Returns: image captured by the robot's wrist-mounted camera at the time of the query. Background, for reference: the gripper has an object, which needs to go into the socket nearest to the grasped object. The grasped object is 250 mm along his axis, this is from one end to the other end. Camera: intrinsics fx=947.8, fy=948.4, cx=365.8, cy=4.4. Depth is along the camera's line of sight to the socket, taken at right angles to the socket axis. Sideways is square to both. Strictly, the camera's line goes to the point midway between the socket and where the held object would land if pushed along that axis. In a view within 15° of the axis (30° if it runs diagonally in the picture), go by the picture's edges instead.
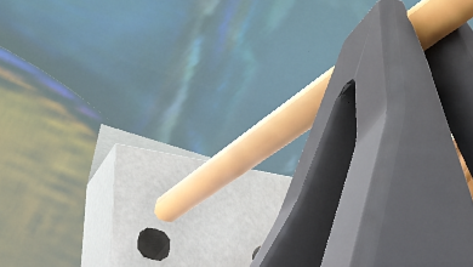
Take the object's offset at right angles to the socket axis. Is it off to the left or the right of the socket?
left

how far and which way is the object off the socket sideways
3 mm left

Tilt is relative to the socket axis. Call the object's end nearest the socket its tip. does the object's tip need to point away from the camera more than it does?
no

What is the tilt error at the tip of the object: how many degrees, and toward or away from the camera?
16° away from the camera
